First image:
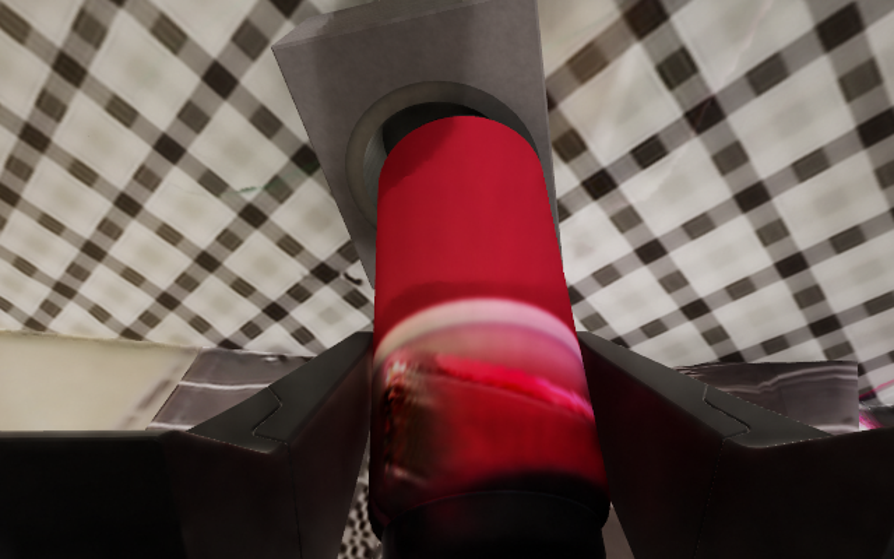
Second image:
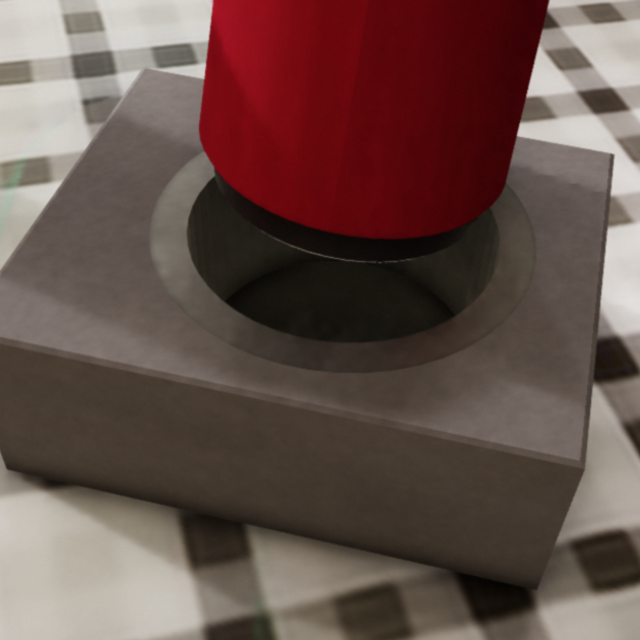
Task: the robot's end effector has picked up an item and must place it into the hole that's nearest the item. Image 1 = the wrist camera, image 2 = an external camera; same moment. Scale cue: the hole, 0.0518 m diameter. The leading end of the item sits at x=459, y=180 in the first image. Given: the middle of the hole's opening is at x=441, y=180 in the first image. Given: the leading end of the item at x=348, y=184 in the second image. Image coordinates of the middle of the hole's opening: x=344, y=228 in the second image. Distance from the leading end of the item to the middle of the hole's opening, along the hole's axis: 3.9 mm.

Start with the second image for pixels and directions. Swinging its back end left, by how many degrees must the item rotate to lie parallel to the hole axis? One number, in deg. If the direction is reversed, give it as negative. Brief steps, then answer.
Leading end at x=348, y=184
20 mm back along its center line: x=368, y=72
If it were straight, that would be at x=354, y=77
The difference has a component of 13.3 px right
At about 6.55 px/mm, that's 13.3 / 6.55 = 2.0 mm
Its back end leans asin(2.0 / 20) = 6° that way, so its leading end points left
Final answer: 6

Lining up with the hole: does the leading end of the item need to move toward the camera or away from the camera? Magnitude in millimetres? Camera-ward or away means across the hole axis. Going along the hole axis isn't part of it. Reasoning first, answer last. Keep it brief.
The second image: leading end at x=348, y=184, hole at x=344, y=228
The first image: leading end at x=459, y=180, hole at x=441, y=180
Let g be the gap along the axis, d the offset away from the second image's camera, and s the offset to the right in the second image
s ≈ 0.1 mm
In the second image it looks 7.4 mm out along the axis: 0.76 g + 0.65 d = 7.4
In the first image it looks -1.4 mm out along the axis: 0.5 g - 0.51 d + 0.7 s = -1.4
Solving: g = 4.0 mm, d = 6.8 mm
Final answer: toward, 6.8 mm

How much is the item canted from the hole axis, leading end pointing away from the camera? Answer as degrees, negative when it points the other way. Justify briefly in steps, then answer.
If it were straight, the item would be seen about 52° from end-on
It's seen about 58° from end-on
Its back end leans 58 - 52 = 6° away from the camera, so its leading end points toward the camera
Final answer: -6
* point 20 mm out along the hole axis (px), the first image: x=434, y=214
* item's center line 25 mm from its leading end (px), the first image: x=464, y=229
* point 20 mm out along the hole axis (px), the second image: x=350, y=126
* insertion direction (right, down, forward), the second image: [-0.06, 0.65, 0.76]
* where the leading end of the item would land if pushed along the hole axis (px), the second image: x=347, y=202
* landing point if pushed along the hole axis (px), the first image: x=461, y=174
